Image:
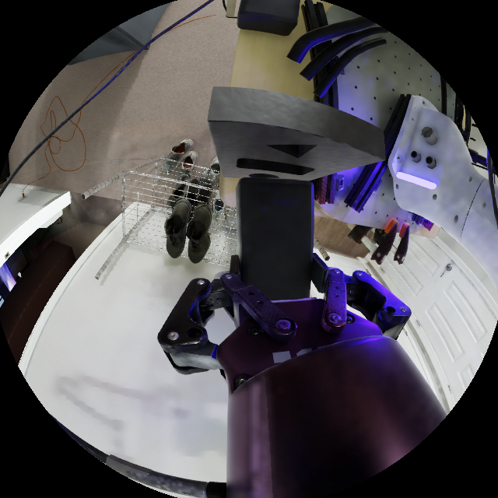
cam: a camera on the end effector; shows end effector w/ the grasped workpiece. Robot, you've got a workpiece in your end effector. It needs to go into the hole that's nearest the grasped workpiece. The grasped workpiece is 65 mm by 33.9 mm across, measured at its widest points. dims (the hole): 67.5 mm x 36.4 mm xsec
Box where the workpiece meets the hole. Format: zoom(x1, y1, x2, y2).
zoom(140, 90, 390, 340)
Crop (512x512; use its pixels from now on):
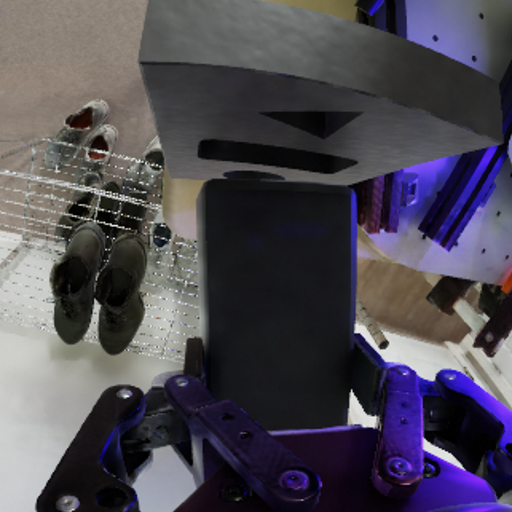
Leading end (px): (273, 185)
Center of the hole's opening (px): (275, 157)
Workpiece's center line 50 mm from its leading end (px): (275, 300)
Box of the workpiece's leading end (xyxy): [198, 176, 355, 193]
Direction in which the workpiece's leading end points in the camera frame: [-0.02, -0.98, -0.20]
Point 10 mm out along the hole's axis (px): (273, 179)
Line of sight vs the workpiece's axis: 80 deg
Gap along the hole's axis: 13.4 mm
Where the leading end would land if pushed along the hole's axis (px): (275, 155)
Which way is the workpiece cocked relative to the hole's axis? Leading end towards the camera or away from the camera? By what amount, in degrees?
0 deg
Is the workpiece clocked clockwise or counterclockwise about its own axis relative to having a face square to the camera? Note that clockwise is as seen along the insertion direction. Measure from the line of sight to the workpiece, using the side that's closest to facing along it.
Clockwise
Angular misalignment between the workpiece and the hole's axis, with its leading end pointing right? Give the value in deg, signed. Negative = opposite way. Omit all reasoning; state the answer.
-5
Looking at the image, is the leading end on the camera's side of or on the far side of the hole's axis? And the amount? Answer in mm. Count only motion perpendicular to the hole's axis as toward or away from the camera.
Hard to tell from this view: probably between 12.0 mm to the camera's side and 1.0 mm to the far side. A closer look or another angle would help.
